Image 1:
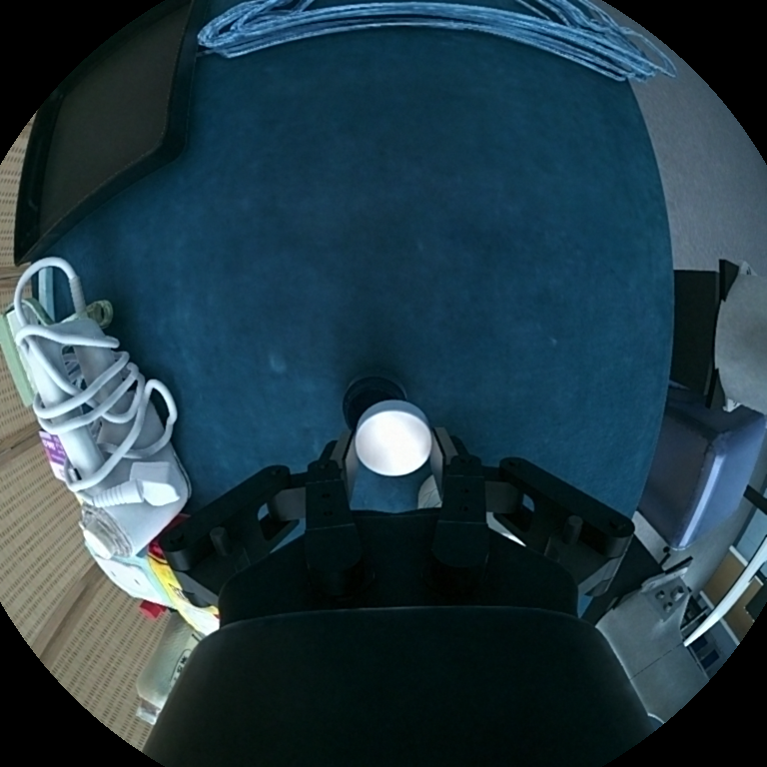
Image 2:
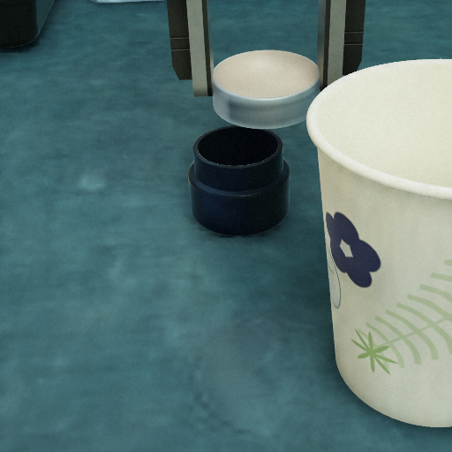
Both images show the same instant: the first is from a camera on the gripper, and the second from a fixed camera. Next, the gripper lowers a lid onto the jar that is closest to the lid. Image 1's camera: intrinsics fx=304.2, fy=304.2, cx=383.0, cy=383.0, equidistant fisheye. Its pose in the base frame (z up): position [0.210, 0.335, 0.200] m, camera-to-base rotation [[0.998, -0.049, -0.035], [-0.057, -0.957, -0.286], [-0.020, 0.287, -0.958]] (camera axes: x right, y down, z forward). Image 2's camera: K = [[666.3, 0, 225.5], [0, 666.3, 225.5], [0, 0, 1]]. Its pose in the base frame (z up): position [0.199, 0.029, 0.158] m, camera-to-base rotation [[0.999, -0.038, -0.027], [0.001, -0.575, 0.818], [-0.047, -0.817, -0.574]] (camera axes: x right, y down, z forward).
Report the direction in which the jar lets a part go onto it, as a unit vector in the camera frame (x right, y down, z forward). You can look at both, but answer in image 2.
[0.05, 0.82, 0.57]
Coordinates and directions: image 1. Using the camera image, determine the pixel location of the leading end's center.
[393, 433]
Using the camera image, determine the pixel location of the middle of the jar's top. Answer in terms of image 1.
[373, 415]
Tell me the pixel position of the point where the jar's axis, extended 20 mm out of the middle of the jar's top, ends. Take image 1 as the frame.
[372, 429]
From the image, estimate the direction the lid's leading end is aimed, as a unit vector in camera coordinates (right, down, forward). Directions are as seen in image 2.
[0.05, 0.78, 0.63]
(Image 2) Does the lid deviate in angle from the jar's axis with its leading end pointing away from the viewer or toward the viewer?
Away
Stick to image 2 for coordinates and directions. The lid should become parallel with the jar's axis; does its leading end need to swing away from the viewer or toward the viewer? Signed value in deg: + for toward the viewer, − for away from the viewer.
4
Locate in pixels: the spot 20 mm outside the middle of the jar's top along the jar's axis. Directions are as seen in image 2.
[235, 98]
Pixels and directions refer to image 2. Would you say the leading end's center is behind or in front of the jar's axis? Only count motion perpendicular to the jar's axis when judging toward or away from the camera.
In front
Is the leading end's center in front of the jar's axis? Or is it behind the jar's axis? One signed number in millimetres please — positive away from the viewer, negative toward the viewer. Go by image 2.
-3.0
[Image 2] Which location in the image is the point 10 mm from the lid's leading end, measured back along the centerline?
[265, 77]
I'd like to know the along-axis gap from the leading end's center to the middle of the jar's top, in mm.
19.6
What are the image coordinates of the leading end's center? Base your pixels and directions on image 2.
[265, 102]
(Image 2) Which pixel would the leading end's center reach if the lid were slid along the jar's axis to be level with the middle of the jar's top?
[266, 147]
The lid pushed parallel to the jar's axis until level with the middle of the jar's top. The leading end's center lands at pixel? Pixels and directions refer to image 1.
[393, 419]
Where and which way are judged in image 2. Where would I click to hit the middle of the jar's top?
[237, 145]
